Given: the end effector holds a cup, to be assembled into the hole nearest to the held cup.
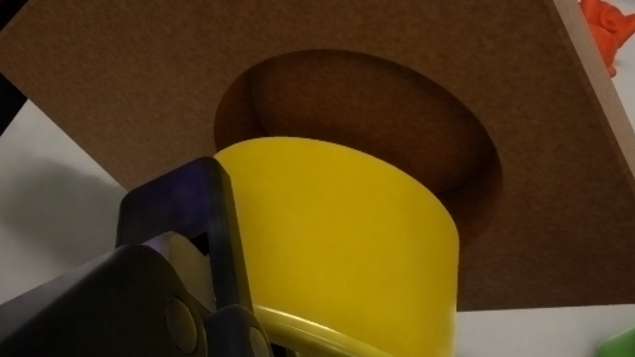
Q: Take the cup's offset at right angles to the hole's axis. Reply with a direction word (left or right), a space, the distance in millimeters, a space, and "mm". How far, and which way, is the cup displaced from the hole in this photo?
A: left 1.4 mm
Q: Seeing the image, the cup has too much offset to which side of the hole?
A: The left
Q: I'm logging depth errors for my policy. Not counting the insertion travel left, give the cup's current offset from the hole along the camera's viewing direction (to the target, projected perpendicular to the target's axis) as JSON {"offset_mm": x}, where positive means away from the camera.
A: {"offset_mm": 10.7}
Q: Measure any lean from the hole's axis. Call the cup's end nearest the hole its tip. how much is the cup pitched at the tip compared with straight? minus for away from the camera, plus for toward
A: +7°
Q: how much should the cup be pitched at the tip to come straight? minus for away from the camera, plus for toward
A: -7°
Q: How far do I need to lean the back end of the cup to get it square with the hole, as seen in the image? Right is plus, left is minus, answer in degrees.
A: -4°
